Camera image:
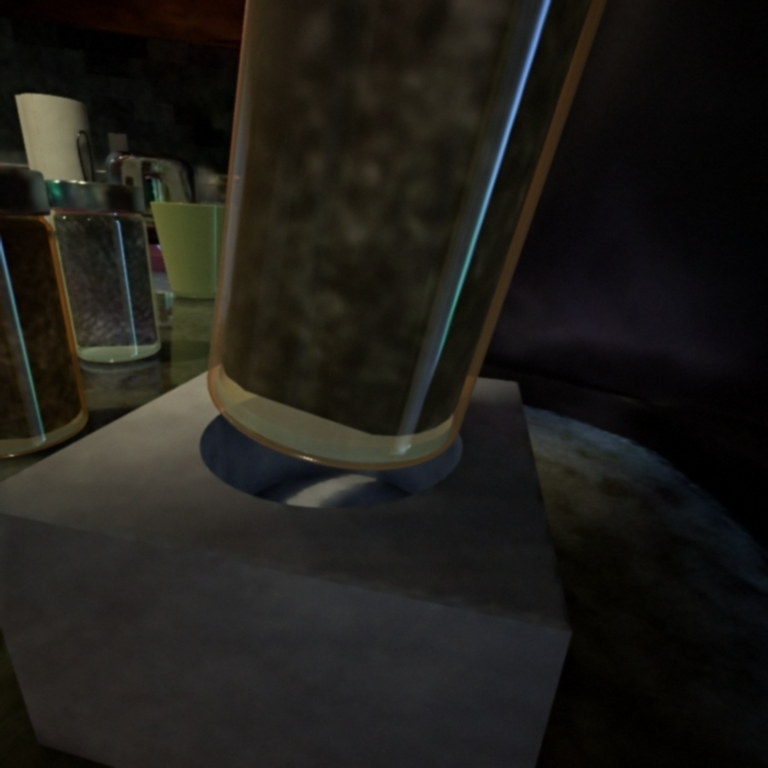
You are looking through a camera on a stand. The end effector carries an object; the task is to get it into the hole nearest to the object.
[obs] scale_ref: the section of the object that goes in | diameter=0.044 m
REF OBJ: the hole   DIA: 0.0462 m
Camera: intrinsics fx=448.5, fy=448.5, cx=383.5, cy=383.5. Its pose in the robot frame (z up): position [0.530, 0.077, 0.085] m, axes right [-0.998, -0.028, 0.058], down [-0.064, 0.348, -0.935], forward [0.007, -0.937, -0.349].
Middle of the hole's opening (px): (335, 430)
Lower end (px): (336, 406)
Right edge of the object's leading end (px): (448, 426)
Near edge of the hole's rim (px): (333, 507)
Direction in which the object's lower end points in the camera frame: [-0.24, 0.90, 0.36]
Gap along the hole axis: 4.8 mm
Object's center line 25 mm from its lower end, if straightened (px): (339, 263)
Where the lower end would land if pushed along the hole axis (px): (335, 430)
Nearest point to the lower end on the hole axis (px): (335, 406)

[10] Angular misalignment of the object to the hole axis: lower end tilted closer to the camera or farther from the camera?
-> Farther

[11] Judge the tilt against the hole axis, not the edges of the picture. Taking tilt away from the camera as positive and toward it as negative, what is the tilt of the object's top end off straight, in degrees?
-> -2°

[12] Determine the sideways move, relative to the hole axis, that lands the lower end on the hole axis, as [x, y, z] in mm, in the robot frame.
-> [0.0, 0.2, 0.0]

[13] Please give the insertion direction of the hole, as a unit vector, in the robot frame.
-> [0.00, 0.00, -1.00]
